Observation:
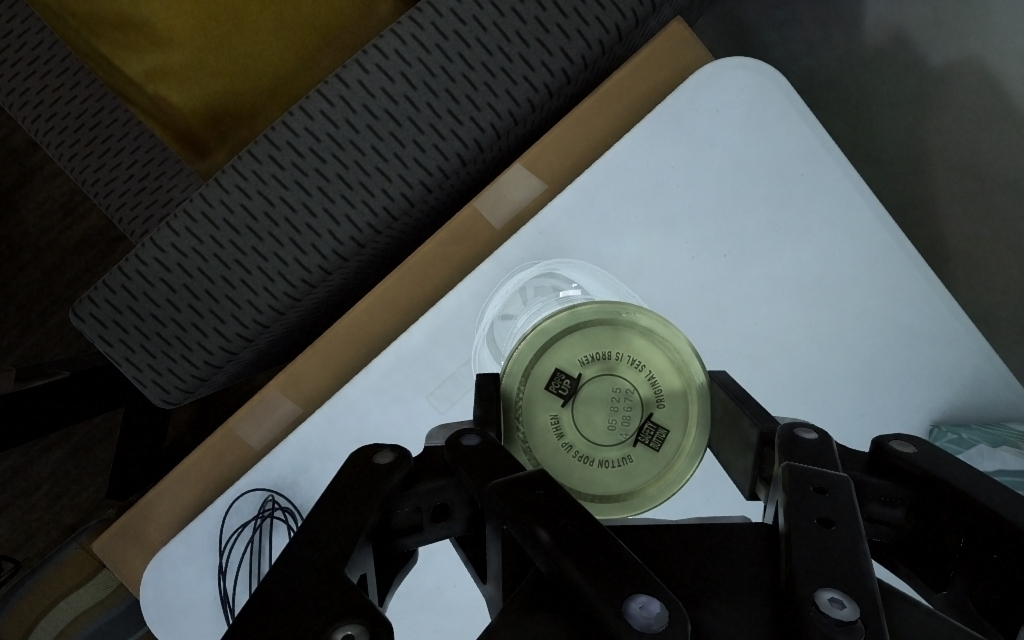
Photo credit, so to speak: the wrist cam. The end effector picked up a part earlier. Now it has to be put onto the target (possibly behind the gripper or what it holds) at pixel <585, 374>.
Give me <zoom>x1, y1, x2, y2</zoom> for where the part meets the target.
<zoom>430, 270, 740, 580</zoom>
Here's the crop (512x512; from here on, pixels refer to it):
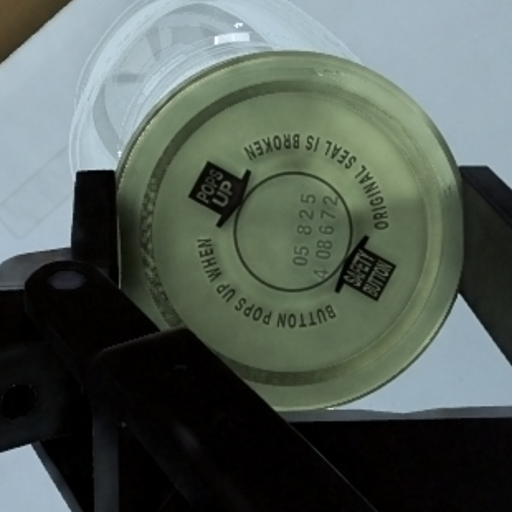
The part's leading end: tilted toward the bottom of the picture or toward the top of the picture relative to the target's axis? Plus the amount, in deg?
down, 5°
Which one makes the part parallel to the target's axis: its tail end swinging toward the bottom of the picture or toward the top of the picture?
down
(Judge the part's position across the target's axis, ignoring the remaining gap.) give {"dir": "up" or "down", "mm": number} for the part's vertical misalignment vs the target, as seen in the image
{"dir": "down", "mm": 3}
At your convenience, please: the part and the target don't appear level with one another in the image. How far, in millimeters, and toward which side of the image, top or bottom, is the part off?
Toward the bottom, 3 mm
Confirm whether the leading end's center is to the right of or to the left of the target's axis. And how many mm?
left, 2 mm
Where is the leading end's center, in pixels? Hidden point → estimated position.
(279, 223)
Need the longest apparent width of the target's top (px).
254 px
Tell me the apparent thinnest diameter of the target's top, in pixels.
245 px
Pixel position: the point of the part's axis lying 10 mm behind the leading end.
(291, 232)
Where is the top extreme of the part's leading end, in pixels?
(278, 51)
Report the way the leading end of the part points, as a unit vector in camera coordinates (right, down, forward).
[-0.05, 0.00, 1.00]
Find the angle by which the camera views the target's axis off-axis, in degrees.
15°
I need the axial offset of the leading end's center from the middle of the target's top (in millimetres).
35 mm
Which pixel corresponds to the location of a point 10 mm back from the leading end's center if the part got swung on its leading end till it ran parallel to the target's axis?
(290, 237)
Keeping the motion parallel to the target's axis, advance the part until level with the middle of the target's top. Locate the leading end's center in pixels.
(247, 184)
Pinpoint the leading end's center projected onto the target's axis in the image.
(290, 209)
